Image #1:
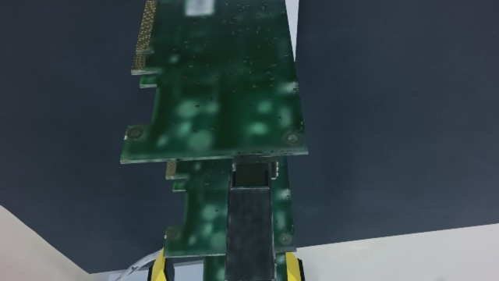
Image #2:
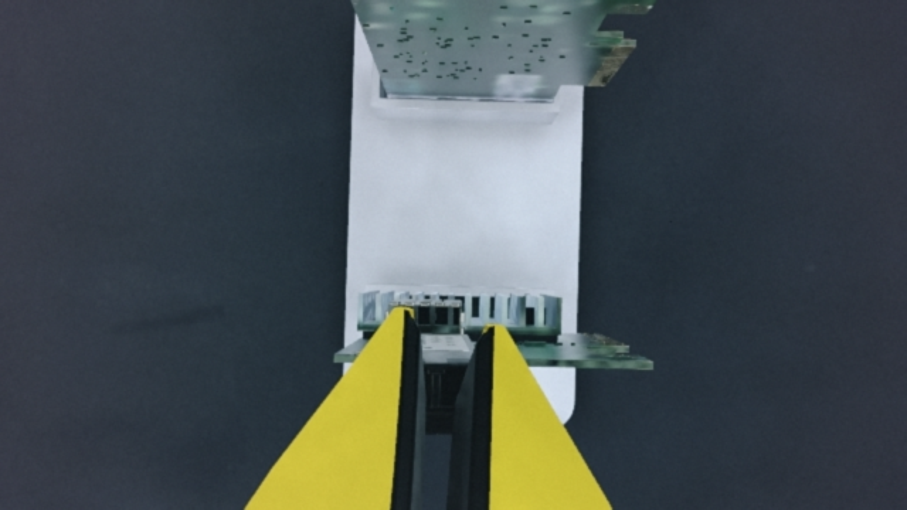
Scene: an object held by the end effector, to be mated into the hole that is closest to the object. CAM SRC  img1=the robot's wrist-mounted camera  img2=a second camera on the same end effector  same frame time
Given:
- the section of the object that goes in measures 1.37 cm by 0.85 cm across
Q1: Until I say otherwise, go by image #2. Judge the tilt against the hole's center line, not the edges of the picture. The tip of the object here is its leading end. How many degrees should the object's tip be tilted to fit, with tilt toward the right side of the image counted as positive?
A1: 2.0°
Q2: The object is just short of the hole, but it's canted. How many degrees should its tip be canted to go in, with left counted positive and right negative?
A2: -2.0°
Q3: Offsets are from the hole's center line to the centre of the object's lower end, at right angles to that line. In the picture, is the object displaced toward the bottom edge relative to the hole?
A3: Yes
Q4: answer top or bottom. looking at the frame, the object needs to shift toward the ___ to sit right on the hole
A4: top
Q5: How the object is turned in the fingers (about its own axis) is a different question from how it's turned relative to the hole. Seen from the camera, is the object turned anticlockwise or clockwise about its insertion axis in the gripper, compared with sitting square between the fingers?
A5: Anticlockwise
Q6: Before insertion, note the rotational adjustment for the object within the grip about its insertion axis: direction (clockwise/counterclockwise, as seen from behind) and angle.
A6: Clockwise, 4.7°
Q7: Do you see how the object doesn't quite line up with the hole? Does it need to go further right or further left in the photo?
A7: It needs to go further left.
